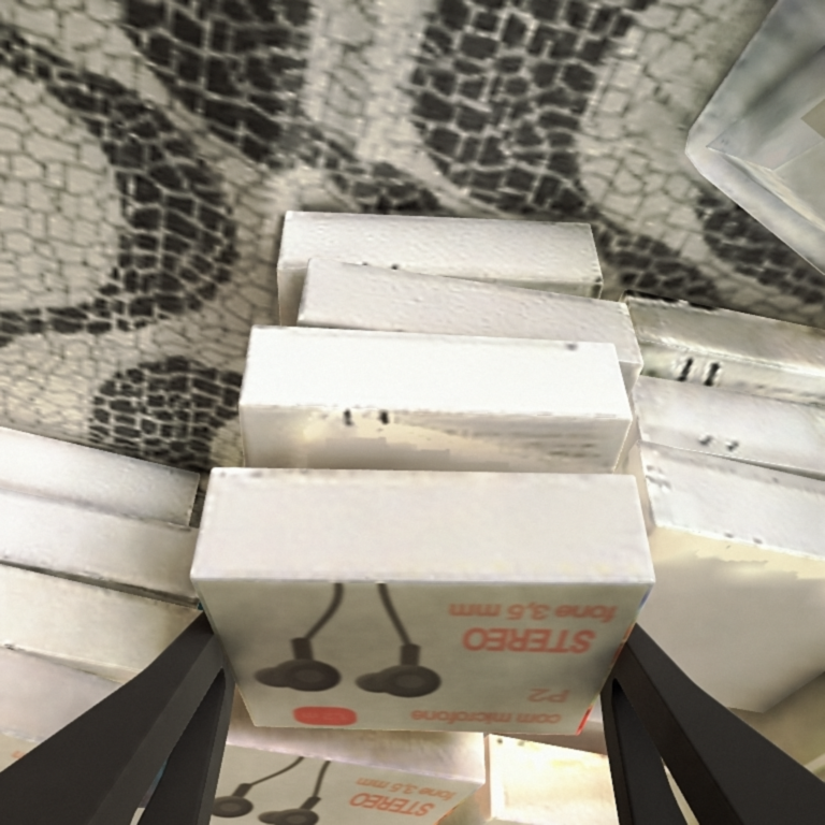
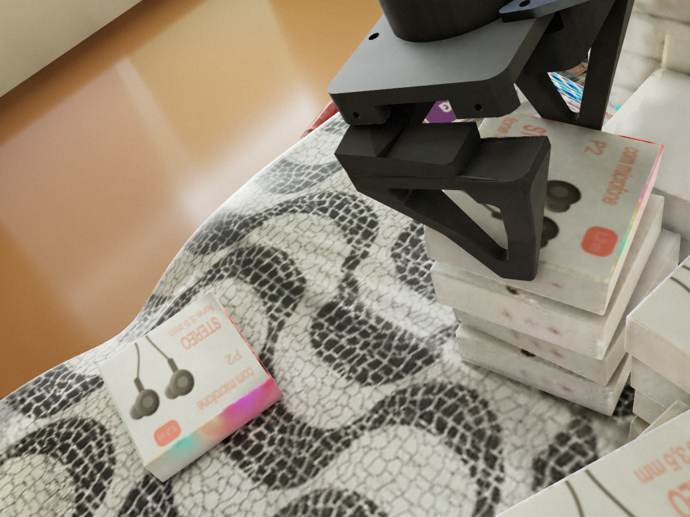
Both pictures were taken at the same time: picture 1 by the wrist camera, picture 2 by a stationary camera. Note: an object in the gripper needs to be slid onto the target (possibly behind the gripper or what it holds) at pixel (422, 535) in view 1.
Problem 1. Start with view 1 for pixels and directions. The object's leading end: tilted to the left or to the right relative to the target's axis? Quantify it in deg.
Right, 1°
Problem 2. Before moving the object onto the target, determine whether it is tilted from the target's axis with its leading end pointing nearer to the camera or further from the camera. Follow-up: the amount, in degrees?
Nearer, 6°
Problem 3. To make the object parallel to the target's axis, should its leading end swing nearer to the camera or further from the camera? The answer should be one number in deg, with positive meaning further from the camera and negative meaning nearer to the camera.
6
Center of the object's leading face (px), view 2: (541, 219)
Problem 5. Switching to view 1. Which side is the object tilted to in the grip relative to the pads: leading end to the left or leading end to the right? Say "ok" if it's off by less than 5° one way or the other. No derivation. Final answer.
ok
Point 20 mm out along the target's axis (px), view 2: (543, 201)
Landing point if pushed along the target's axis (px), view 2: (542, 233)
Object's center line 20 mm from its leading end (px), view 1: (417, 659)
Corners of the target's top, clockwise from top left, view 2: (500, 160), (663, 195), (602, 325), (429, 270)
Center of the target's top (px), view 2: (545, 233)
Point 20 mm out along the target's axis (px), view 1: (422, 616)
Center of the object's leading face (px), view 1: (419, 568)
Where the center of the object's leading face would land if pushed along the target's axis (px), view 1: (419, 532)
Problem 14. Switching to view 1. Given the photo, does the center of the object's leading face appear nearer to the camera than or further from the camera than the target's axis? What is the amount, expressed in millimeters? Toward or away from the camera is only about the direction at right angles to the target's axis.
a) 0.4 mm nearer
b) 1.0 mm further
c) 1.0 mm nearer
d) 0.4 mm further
c
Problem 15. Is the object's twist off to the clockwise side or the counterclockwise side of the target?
counterclockwise
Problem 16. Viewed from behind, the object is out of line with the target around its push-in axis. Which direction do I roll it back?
Clockwise
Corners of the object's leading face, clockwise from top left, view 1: (208, 461), (635, 471), (571, 644), (264, 637)
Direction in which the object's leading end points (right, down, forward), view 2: [0.17, 0.60, 0.78]
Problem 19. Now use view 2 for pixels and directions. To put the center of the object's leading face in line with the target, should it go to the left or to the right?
Right
